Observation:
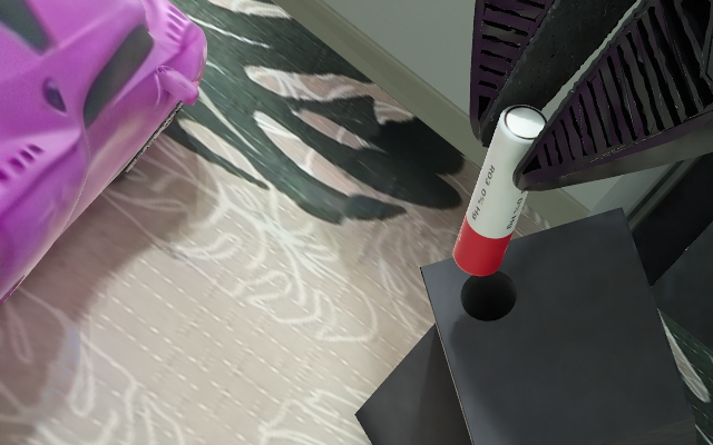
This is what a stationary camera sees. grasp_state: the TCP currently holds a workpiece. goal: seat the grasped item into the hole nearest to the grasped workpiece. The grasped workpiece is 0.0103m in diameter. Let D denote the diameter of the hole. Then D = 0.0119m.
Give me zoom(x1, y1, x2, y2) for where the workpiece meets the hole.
zoom(370, 130, 580, 340)
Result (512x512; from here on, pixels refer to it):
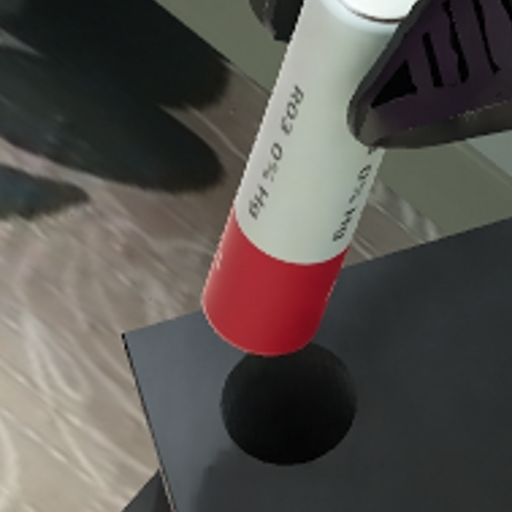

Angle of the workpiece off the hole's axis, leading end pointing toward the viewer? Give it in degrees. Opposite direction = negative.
10

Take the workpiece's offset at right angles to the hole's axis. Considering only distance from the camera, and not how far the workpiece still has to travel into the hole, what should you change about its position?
Move it closer to the camera
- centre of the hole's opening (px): [288, 402]
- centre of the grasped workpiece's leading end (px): [256, 319]
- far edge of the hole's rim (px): [274, 341]
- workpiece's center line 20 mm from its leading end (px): [310, 171]
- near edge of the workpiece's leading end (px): [271, 365]
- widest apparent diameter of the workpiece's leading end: 118 px
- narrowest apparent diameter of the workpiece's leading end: 89 px
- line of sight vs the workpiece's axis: 41°
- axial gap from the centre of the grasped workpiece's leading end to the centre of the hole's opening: 14.8 mm
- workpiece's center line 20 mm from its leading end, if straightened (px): [232, 218]
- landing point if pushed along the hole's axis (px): [273, 389]
